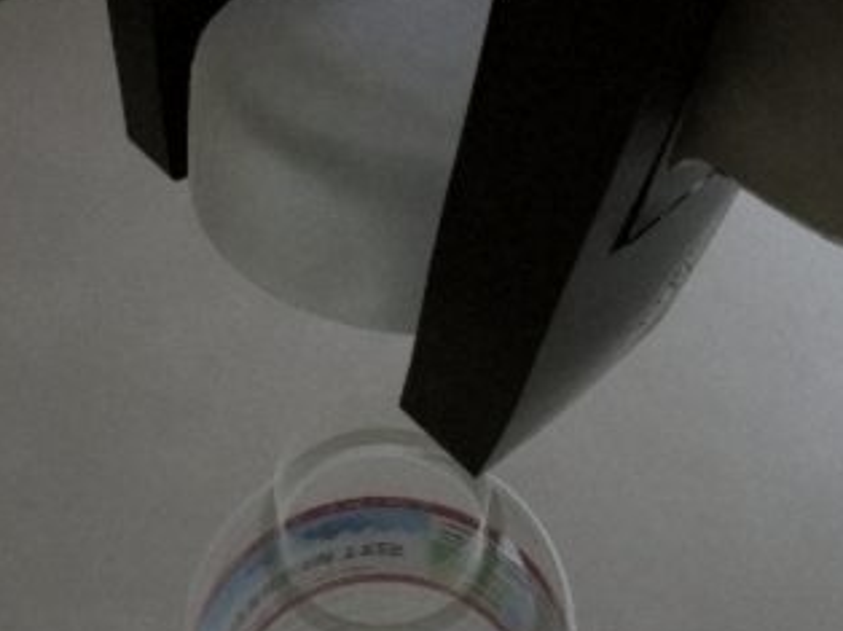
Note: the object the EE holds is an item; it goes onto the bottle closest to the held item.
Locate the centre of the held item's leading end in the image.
(389, 184)
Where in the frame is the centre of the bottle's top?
(382, 478)
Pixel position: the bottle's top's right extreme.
(491, 478)
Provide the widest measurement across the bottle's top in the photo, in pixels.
218
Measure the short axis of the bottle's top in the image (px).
182
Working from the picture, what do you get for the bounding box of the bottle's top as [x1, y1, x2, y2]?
[273, 393, 490, 577]
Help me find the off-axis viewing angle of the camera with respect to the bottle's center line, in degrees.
33
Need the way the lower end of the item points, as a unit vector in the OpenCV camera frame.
[-0.09, 0.55, 0.83]
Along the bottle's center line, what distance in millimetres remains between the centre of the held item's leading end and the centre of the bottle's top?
35 mm
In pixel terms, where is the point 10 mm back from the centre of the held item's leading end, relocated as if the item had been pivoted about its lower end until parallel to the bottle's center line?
(387, 62)
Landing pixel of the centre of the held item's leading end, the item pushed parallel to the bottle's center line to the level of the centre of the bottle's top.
(388, 462)
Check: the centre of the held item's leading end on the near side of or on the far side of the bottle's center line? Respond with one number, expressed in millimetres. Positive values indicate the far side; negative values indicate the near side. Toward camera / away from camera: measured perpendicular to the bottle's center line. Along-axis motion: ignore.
2
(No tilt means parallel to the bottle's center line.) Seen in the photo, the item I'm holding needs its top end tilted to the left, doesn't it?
Yes
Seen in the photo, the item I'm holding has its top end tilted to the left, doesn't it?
No
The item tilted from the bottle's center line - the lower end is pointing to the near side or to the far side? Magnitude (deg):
4° to the far side
